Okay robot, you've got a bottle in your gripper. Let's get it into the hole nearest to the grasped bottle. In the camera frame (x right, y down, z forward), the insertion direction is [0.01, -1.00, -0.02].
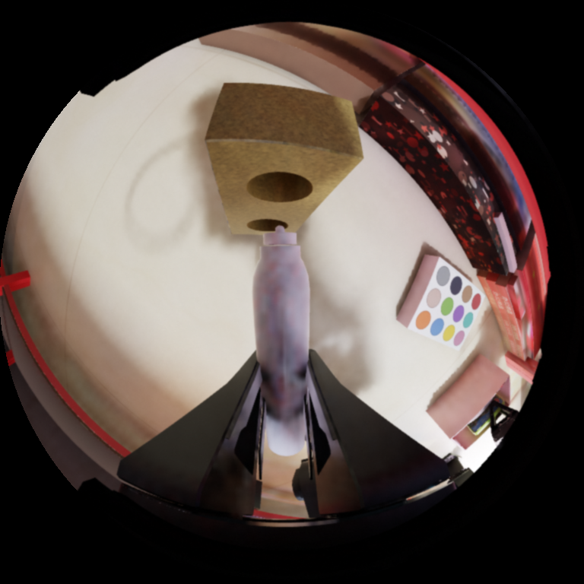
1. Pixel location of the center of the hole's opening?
[279, 189]
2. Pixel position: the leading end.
[279, 225]
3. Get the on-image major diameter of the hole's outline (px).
67 px
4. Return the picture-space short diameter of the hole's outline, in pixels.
30 px
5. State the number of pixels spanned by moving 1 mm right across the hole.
2.4
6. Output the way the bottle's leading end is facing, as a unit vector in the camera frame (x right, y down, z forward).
[-0.01, -0.98, -0.22]
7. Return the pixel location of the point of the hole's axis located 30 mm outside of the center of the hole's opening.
[277, 259]
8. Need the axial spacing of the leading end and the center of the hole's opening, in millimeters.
16.8 mm
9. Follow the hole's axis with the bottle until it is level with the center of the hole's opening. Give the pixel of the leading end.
[280, 187]
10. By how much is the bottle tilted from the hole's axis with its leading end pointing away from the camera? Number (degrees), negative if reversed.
-11
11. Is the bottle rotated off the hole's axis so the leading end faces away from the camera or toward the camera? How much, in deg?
Toward, 11°
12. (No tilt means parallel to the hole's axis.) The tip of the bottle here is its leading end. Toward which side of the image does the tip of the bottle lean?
Left
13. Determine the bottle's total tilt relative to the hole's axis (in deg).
11°
